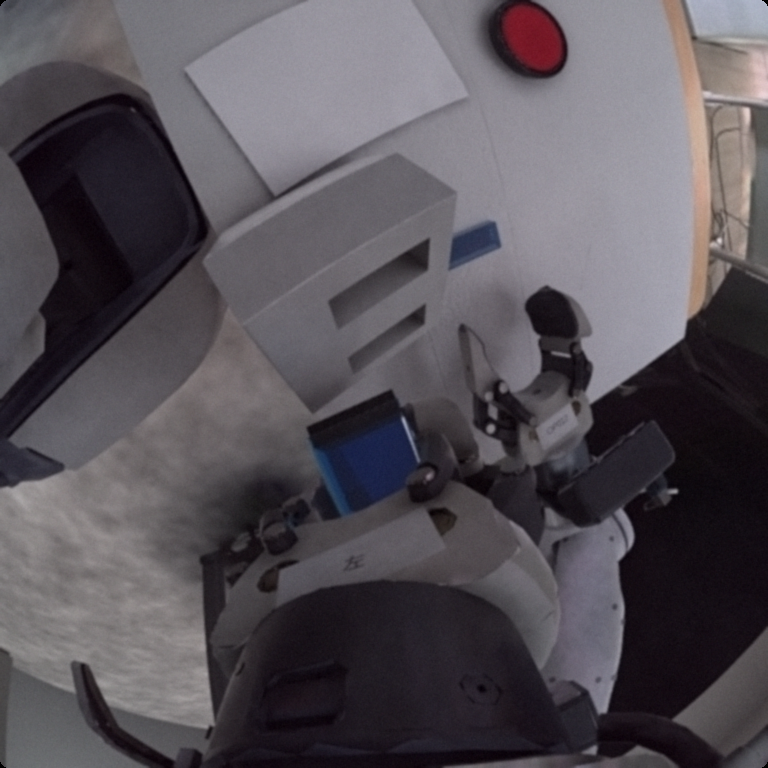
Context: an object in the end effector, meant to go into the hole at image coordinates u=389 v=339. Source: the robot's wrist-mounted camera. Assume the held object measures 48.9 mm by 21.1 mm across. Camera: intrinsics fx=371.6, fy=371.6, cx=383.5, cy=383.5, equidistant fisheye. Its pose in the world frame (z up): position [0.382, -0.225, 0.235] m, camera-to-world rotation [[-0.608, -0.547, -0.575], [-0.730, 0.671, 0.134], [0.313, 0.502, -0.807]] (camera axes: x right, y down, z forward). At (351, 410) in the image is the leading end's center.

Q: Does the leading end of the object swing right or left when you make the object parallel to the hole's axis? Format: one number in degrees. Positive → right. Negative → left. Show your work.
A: Leading end at (351, 410)
30 mm back along its center line: (374, 465)
If it were straight, that would be at (387, 456)
The difference has a component of 15.8 px left
At about 2.03 px/mm, that's 15.8 / 2.03 = 7.8 mm
Its back end leans asin(7.8 / 30) = 15° that way, so its leading end points right
So: -15

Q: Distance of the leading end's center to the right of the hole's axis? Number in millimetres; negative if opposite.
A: -38.6

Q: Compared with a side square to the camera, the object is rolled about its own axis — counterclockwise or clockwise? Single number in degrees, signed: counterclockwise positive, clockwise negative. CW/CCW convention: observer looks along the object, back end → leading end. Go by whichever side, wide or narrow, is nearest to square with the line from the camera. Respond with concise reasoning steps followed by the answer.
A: Across its leading end, its midline runs from (311, 428) to (393, 392)
Square to the camera, that would run from (309, 427) to (393, 393)
So it's rolled about 7° counterclockwise
So: 7

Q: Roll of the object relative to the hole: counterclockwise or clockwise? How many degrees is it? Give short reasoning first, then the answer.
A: Across its leading end, its midline runs from (311, 428) to (393, 392)
Matched to the hole, that would run from (309, 428) to (393, 393)
So it's rolled about 6° counterclockwise
So: 6° counterclockwise

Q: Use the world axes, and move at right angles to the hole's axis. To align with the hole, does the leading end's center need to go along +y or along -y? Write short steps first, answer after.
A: Move right ≈ 38.6 mm, along [-0.12, -0.99, -0.09]
Move to the far side ≈ 1.1 mm, along [-0.80, 0.15, -0.57]
y: 38.6 × -0.99 + 1.1 × 0.15 = -38.0 mm
So: -y

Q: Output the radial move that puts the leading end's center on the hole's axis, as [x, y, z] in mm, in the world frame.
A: [-5.7, -38.0, -4.1]

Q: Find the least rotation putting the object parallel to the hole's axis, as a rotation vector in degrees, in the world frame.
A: [12, -3, 9]

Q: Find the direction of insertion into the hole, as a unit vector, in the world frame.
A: [0.58, 0.00, -0.81]
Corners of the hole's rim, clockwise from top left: (347, 357), (426, 302), (424, 324), (353, 375)
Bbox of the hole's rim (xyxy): [347, 302, 426, 375]
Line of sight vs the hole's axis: 67°
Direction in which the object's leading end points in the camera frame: [-0.39, -0.87, 0.32]
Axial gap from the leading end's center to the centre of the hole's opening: 17.6 mm
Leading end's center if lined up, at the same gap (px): (410, 363)
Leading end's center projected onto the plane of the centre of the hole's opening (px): (332, 385)
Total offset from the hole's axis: 38.6 mm
